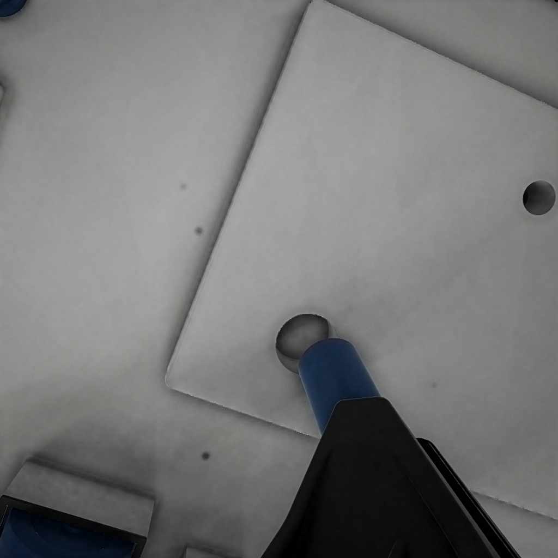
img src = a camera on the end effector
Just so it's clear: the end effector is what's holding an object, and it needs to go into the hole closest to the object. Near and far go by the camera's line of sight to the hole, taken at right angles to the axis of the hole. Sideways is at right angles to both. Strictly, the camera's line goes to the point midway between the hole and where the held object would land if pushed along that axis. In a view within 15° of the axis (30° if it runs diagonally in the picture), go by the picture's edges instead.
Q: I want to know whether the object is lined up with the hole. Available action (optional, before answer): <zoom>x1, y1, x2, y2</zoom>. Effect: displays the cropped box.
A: <zoom>230, 250, 400, 420</zoom>
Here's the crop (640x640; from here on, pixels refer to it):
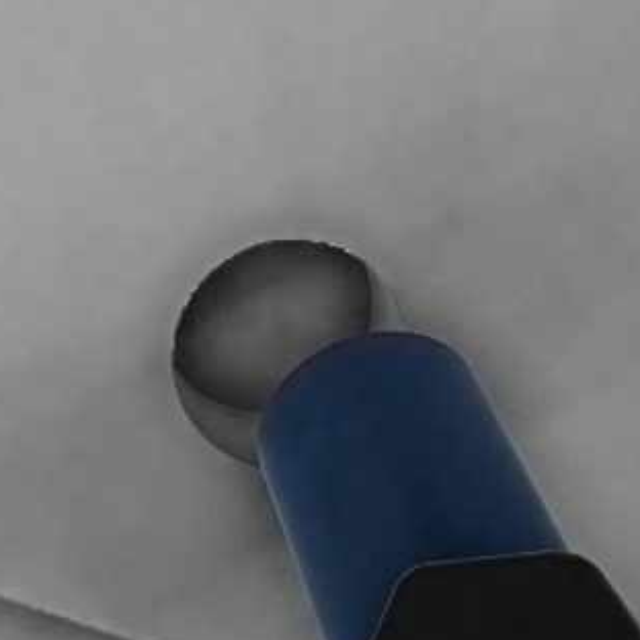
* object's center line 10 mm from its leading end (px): [410, 518]
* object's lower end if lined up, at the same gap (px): [306, 384]
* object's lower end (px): [369, 424]
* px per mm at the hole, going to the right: 14.1
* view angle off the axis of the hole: 18°
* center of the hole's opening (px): [291, 356]
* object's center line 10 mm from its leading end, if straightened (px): [397, 472]
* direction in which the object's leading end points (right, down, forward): [-0.19, -0.48, 0.86]

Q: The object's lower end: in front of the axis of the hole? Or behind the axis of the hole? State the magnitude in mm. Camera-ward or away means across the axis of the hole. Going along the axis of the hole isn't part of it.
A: behind, 4.7 mm

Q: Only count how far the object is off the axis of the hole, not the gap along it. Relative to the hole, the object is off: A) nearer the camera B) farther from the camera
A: B
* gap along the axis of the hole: 7.0 mm
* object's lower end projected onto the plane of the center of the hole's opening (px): [351, 393]

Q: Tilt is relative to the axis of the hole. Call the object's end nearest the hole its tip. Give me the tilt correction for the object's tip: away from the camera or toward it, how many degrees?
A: Away from the camera, 20°

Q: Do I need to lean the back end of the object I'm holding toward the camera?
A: Yes.
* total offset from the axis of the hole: 5.2 mm
